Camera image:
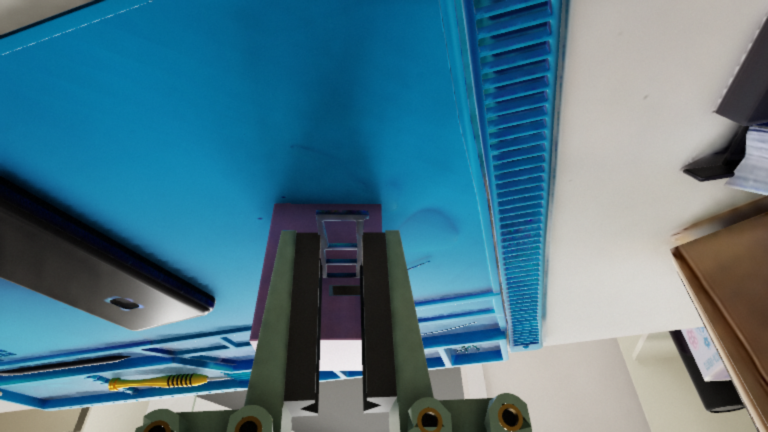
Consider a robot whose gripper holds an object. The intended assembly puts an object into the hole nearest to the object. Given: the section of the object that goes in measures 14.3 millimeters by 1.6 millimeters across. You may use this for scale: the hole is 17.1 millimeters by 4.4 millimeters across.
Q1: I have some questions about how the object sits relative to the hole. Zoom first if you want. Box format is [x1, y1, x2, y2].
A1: [250, 160, 440, 350]
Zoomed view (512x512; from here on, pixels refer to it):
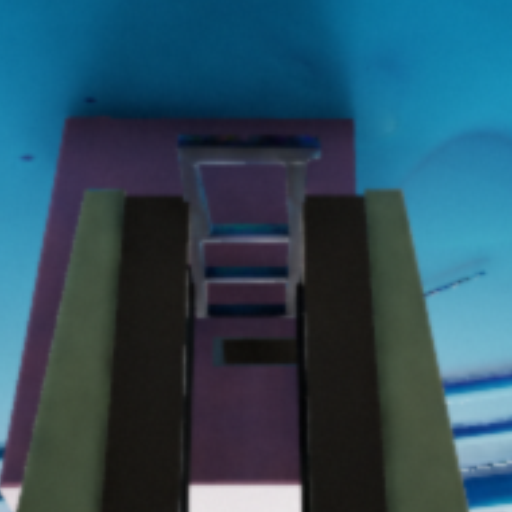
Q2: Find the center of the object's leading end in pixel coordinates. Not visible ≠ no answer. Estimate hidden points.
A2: (247, 312)
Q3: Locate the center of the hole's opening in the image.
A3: (276, 351)
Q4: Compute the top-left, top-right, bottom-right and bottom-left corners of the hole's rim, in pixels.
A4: (221, 338), (330, 338), (331, 363), (220, 364)
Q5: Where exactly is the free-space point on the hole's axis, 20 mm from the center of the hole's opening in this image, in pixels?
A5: (272, 285)
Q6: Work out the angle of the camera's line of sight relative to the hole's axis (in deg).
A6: 27
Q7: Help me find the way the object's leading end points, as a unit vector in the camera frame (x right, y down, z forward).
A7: [-0.05, 0.62, 0.78]
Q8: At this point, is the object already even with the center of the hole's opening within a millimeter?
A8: No
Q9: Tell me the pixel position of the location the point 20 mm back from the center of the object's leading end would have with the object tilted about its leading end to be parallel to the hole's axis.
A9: (240, 232)
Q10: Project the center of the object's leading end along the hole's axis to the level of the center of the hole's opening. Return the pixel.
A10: (253, 382)
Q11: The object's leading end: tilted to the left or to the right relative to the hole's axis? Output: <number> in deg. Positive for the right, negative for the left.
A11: -1
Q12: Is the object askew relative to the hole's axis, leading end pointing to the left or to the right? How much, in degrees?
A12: 1 deg left
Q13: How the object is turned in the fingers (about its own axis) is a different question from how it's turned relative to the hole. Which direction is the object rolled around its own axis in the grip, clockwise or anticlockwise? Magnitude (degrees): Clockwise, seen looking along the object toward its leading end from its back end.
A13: 1 deg clockwise
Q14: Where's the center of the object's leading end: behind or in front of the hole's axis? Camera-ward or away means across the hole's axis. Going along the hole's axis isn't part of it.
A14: In front
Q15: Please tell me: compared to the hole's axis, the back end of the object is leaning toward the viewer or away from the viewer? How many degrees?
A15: 1 deg away
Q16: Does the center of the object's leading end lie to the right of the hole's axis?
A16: No
